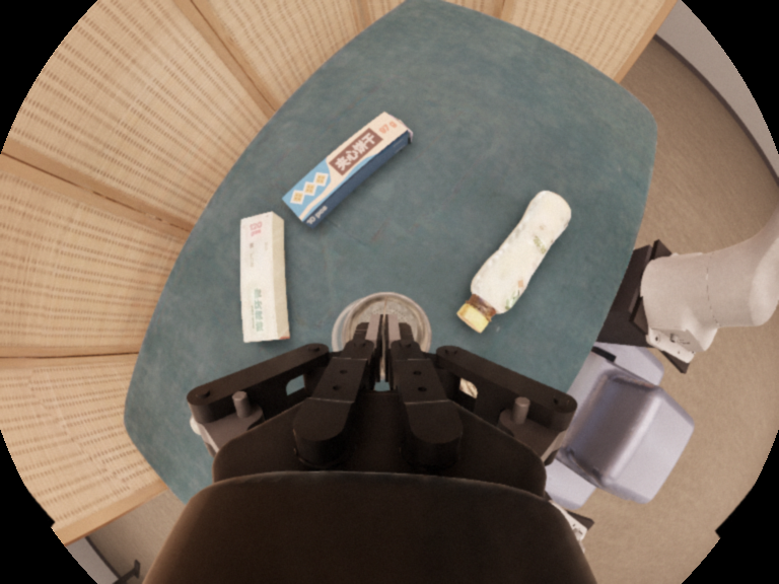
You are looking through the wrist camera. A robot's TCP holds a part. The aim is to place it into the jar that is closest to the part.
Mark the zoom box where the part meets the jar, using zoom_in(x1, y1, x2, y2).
zoom_in(280, 250, 480, 450)
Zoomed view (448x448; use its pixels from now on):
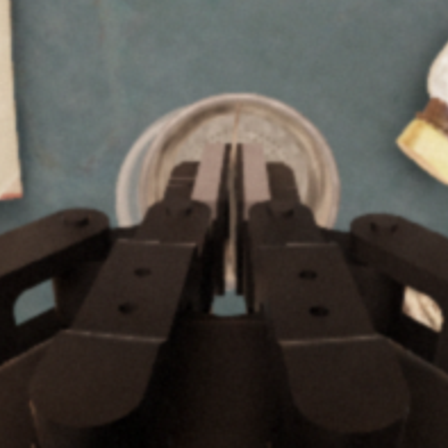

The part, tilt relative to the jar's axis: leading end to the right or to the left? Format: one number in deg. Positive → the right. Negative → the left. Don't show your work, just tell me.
-6

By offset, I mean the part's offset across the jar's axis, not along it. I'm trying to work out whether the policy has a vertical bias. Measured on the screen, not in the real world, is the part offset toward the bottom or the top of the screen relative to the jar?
Top

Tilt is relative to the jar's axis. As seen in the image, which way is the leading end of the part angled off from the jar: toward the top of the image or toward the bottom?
top

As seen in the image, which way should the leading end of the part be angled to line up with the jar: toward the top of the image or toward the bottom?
bottom

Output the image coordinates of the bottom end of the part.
(239, 182)

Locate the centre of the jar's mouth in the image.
(200, 202)

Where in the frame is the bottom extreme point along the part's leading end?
(239, 256)

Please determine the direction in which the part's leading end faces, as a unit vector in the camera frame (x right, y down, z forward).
[-0.01, -0.07, 1.00]

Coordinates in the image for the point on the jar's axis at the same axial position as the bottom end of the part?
(184, 209)

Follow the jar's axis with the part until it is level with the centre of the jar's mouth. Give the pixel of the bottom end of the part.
(248, 178)
